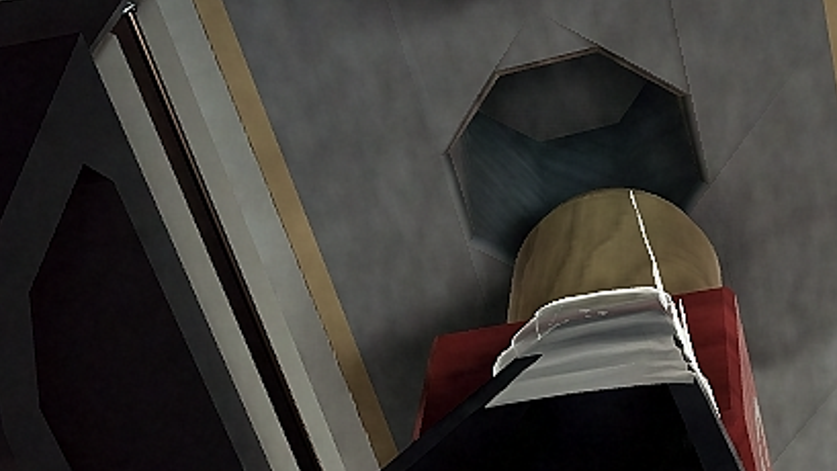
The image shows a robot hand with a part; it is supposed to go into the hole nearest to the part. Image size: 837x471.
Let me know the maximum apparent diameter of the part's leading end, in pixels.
189 px
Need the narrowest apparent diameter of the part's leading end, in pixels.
158 px
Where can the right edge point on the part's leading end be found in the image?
[711, 254]
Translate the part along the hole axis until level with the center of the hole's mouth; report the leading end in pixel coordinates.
[615, 254]
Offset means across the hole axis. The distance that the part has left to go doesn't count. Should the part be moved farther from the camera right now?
No
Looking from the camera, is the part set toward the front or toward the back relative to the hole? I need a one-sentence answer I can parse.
It is set toward the back.
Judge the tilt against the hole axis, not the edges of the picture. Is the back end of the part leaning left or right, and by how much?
Left, 7°
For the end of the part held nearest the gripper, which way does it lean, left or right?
left
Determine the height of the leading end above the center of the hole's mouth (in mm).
2.3 mm
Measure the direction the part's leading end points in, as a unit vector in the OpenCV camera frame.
[-0.01, -0.54, 0.84]
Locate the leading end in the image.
[617, 264]
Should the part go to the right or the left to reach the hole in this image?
The left
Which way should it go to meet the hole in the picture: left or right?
Left
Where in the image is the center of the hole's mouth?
[576, 171]
